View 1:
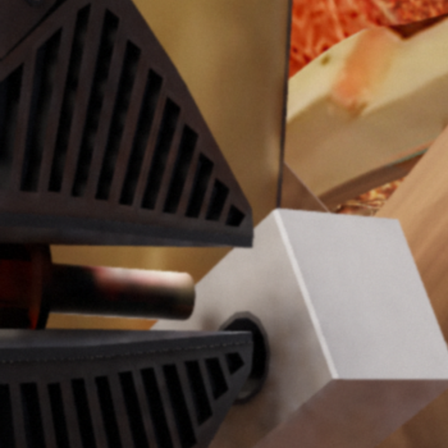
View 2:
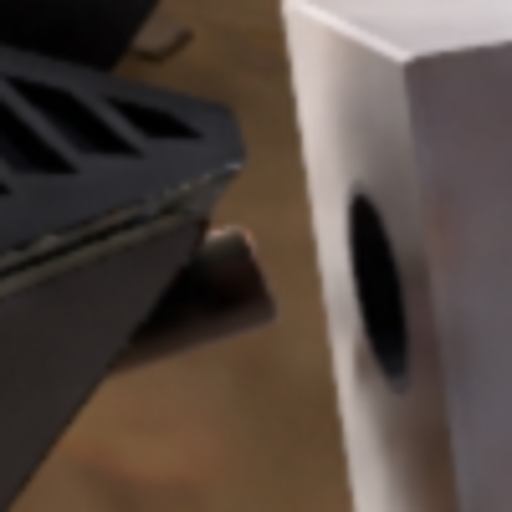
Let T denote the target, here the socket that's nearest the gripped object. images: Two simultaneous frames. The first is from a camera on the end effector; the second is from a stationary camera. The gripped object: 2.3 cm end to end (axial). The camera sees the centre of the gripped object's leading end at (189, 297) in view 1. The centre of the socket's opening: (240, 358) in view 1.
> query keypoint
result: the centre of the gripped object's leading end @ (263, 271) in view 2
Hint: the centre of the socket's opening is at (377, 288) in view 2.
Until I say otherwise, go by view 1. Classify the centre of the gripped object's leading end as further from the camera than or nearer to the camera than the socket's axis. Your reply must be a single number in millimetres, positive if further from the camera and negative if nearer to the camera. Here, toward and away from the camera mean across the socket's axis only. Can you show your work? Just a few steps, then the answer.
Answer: View 1: leading end at (189, 297), socket at (240, 358)
View 2: leading end at (263, 271), socket at (377, 288)
Let g be the gap along the axis, d the offset away from view 1's camera, and s the offset downward in view 1
s ≈ -6.9 mm
In view 1 it looks 5.8 mm out along the axis: 0.8 g + 0.59 d + 0.01 s = 5.8
In view 2 it looks -2.0 mm across the axis (down is positive): 0.68 d + 0.73 s = -2.0
Solving: g = 4.0 mm, d = 4.5 mm
Answer: 4.5

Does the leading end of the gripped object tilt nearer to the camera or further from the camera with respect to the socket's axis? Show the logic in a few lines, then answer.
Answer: Leading end at (189, 297)
10 mm back along its center line: (101, 293)
If it were straight, that would be at (112, 294)
The difference has a component of 13.6 px further from the camera
At about 5.14 px/mm, that's 13.6 / 5.14 = 2.6 mm
Its back end leans asin(2.6 / 10) = 15° that way, so its leading end points nearer to the camera
Answer: Nearer

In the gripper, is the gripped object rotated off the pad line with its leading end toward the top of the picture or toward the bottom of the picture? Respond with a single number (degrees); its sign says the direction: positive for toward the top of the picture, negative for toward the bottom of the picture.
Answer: -2

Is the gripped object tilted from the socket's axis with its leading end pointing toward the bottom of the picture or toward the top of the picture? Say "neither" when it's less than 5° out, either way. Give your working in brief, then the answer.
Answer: Leading end at (189, 297)
10 mm back along its center line: (101, 293)
If it were straight, that would be at (112, 294)
The difference has a component of 0.5 px toward the top of the picture
At about 8.86 px/mm, that's 0.5 / 8.86 = 0.1 mm
Its back end leans asin(0.1 / 10) = 1° that way, so its leading end points toward the bottom of the picture
Answer: neither

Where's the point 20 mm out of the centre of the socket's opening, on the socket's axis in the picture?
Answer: (84, 356)

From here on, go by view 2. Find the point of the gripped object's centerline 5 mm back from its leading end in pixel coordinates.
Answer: (174, 305)

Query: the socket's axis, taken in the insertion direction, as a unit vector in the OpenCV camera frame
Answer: [0.89, -0.21, 0.40]

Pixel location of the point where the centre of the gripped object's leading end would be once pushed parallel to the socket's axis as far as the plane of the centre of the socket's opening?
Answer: (334, 258)

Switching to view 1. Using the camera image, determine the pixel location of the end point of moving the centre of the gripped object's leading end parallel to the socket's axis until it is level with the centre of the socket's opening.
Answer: (217, 298)
